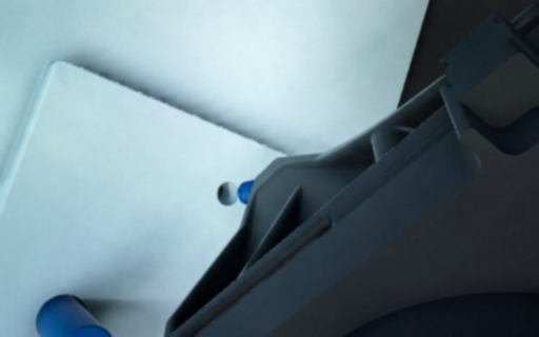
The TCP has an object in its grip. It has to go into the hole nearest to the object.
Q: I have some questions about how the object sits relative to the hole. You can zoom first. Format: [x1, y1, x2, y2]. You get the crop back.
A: [170, 140, 280, 250]
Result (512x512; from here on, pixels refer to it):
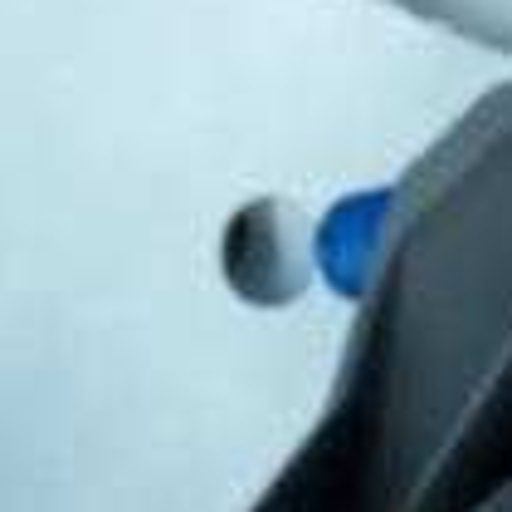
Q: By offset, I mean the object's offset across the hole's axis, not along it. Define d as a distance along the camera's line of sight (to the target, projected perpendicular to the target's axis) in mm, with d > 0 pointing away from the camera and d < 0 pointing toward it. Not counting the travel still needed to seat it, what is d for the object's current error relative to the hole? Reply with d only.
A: -3.4
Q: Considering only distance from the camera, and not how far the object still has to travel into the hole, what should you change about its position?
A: Move it farther from the camera
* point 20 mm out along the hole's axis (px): [389, 272]
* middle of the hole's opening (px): [272, 251]
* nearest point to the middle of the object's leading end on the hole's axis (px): [391, 272]
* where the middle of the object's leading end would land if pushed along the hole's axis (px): [239, 227]
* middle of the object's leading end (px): [356, 247]
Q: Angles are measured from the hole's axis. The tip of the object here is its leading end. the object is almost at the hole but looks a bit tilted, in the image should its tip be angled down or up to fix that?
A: its tip should be angled up.
